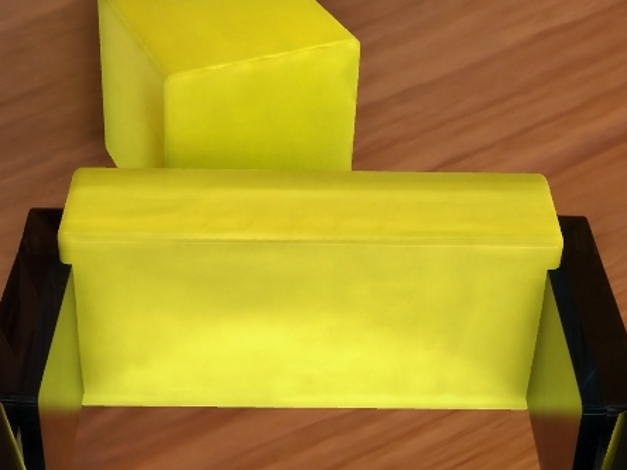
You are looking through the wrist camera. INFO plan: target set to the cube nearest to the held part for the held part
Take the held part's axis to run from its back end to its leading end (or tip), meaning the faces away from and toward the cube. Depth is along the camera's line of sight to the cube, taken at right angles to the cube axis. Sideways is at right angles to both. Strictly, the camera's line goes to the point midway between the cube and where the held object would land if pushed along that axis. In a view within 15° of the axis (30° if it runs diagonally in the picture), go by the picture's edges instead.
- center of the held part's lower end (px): (308, 255)
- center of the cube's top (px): (263, 149)
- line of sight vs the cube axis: 39°
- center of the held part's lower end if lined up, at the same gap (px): (306, 201)
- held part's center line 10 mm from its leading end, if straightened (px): (341, 298)
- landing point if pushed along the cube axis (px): (266, 201)

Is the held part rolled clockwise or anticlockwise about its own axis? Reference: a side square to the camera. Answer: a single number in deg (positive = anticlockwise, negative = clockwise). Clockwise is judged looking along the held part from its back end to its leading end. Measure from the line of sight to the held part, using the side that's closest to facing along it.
-2

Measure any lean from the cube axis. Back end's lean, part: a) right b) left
b

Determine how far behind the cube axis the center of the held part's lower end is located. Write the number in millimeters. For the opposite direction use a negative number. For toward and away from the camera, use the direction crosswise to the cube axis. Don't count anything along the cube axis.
7.8

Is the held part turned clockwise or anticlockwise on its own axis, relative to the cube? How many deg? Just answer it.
0°
